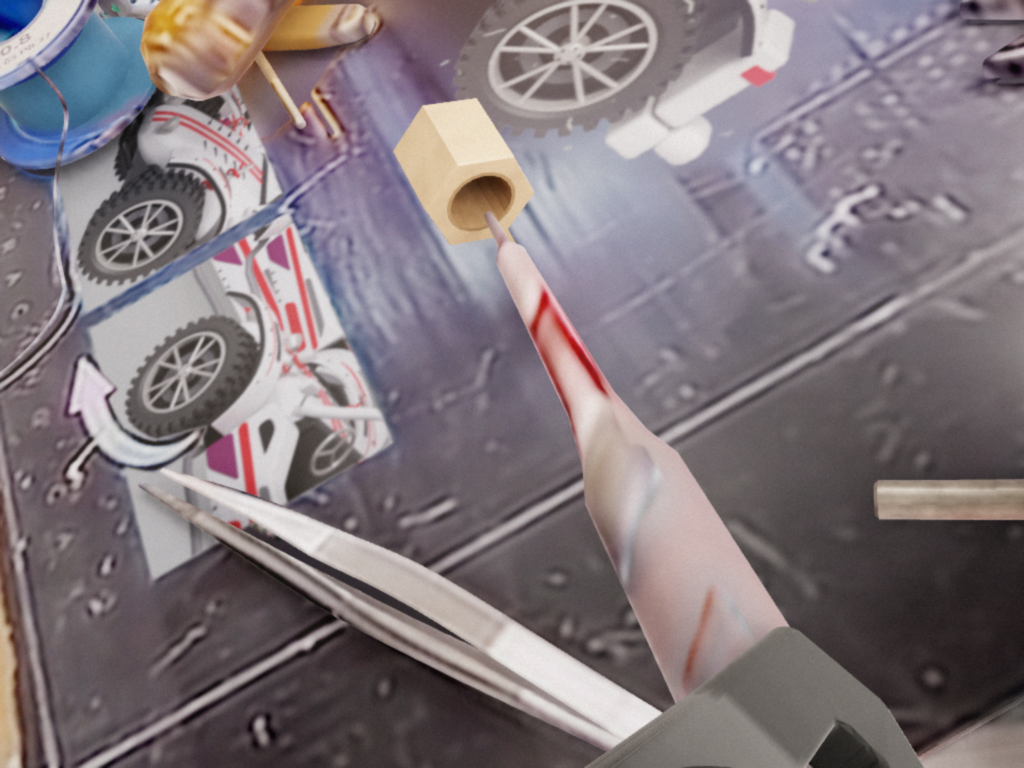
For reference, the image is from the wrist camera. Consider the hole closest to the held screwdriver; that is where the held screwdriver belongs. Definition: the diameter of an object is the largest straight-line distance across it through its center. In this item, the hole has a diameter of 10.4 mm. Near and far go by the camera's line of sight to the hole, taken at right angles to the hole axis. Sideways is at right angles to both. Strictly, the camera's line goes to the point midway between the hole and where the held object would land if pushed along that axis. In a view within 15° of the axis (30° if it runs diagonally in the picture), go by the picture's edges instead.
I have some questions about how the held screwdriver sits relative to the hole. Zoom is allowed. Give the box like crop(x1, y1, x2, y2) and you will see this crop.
crop(380, 170, 590, 380)
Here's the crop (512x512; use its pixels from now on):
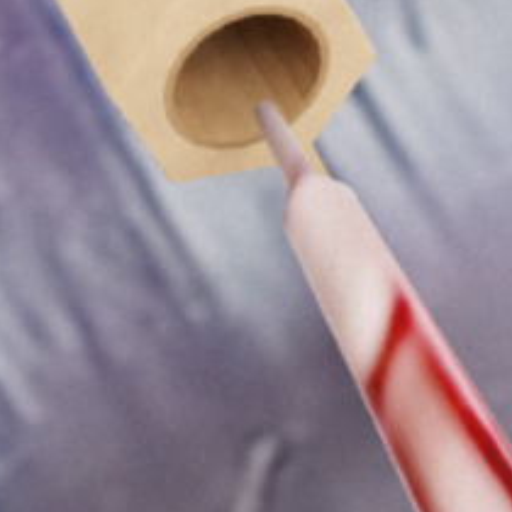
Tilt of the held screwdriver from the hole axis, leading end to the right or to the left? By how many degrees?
right, 1°
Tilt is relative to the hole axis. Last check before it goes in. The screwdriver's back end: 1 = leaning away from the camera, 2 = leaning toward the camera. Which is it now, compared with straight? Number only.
2
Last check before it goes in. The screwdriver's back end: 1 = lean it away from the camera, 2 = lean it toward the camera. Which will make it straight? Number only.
1
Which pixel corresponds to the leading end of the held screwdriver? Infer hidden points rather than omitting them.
(262, 108)
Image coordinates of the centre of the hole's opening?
(247, 79)
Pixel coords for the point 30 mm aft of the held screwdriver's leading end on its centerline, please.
(425, 406)
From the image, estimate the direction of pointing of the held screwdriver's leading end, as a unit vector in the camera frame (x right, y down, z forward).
[-0.33, -0.67, 0.66]
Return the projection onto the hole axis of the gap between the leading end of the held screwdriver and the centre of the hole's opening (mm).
3.0 mm
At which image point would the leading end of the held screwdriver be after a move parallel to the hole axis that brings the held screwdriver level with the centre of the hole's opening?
(246, 79)
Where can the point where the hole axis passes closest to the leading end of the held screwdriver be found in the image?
(264, 107)
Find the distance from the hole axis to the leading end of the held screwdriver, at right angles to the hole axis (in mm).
0.1 mm
